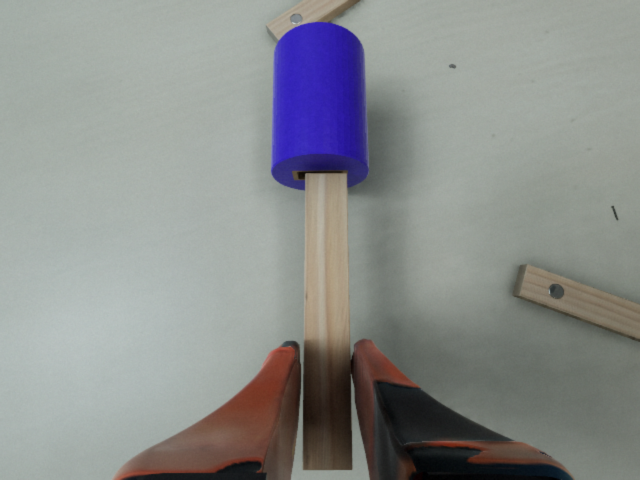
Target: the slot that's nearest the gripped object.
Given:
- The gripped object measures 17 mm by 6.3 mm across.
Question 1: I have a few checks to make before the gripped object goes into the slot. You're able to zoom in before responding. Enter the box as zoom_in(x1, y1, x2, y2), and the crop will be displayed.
zoom_in(230, 110, 440, 320)
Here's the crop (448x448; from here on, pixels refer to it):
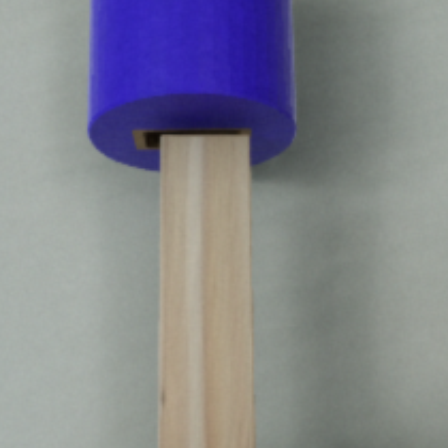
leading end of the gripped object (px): (205, 139)
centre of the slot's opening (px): (192, 139)
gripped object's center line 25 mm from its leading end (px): (205, 265)
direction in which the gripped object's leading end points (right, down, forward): [0.00, -0.98, 0.19]
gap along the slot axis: 2.7 mm
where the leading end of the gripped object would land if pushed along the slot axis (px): (205, 126)
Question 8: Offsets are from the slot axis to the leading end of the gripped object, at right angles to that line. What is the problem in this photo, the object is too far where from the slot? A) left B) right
B
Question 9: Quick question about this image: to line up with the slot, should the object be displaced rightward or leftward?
It should be displaced leftward.
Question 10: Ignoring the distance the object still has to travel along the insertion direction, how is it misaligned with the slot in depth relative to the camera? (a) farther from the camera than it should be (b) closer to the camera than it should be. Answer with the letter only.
b
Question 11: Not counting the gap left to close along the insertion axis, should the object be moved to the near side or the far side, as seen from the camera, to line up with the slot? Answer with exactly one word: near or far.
far
